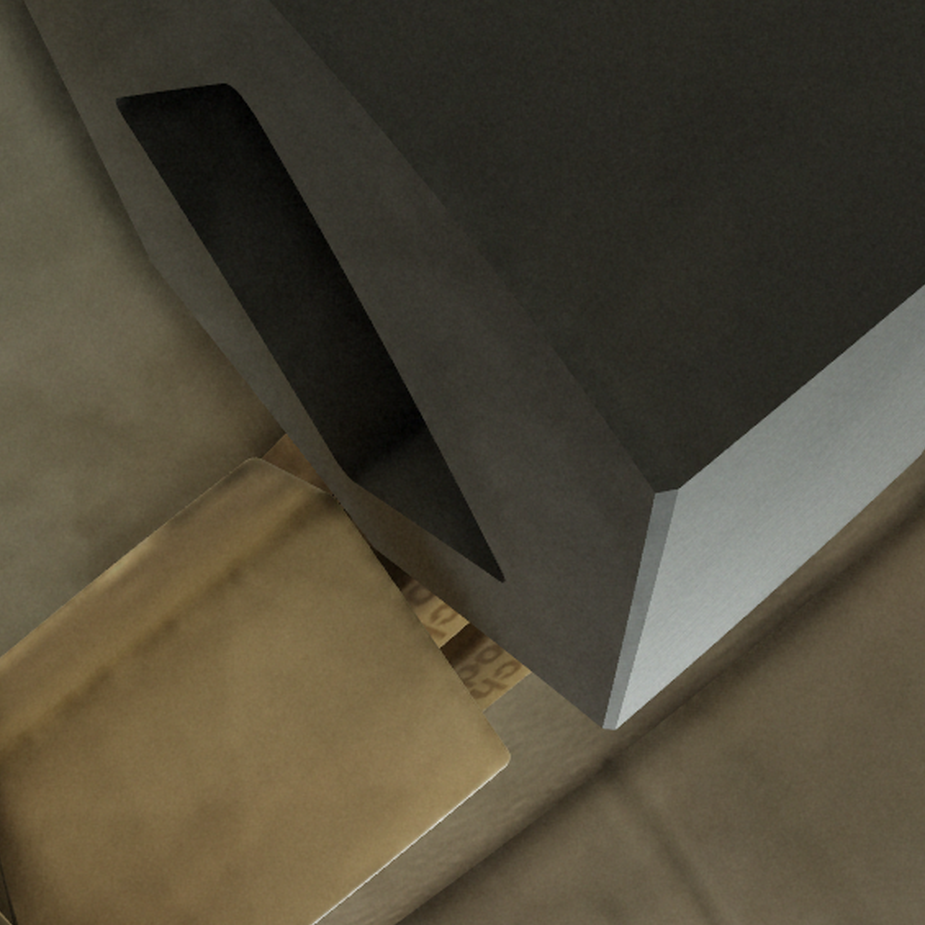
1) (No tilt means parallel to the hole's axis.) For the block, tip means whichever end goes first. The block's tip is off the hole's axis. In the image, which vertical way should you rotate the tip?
Down
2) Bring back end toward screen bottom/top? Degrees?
Toward screen top, 2°
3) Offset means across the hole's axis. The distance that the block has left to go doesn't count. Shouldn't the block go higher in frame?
Yes
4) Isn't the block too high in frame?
No
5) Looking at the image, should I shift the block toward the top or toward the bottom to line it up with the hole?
Shift it toward the top of the image.
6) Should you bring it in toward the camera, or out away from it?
In toward the camera
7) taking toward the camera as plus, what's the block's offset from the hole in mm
-16.0 mm
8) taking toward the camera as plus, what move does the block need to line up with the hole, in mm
+16.0 mm
